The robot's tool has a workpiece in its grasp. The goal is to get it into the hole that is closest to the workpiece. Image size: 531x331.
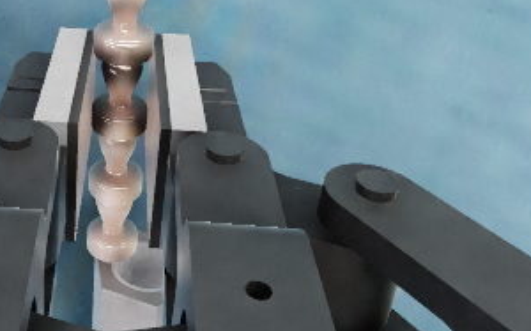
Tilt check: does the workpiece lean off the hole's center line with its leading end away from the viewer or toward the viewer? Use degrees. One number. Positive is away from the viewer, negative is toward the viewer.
3

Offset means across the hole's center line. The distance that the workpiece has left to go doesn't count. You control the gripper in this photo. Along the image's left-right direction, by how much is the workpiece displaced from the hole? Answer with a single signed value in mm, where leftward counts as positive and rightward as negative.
+8 mm

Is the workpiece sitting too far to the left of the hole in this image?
Yes

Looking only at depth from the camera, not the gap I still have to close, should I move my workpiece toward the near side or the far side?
Toward the near side.

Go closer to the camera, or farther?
Closer.

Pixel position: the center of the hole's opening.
(146, 265)

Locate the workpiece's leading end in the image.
(111, 246)

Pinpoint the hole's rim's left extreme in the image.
(115, 262)

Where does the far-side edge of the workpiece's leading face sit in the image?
(113, 228)

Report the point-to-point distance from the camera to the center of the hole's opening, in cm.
15.6 cm

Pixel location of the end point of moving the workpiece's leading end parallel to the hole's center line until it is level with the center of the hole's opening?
(111, 250)

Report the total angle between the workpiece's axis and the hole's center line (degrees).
3
